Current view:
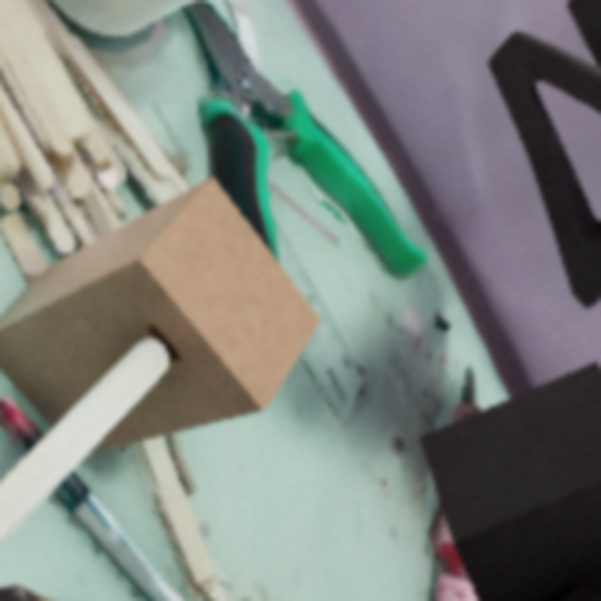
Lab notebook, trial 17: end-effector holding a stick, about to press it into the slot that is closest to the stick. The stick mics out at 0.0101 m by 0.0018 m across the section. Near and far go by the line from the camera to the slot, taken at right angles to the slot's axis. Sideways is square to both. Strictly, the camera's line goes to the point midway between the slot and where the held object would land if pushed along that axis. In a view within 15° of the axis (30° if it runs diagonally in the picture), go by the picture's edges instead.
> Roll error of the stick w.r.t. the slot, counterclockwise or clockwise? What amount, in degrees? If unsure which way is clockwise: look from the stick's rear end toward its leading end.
Can't tell exactly from this view: somewhere between 10° clockwise and 23° counterclockwise. I'd look again from closer, or from another side.
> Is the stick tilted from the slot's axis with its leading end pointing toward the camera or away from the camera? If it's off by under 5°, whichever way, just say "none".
none
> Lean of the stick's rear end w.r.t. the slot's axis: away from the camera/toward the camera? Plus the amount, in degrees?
Toward, 1°
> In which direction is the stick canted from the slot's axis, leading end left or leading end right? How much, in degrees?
Right, 6°
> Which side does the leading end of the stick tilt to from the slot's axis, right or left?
Right
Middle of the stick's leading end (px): (161, 346)
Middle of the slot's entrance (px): (164, 343)
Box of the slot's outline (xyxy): [145, 324, 182, 361]
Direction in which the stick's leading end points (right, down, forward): [0.52, -0.60, 0.61]
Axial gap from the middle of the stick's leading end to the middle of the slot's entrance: 1.1 mm
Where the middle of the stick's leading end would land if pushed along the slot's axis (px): (163, 344)
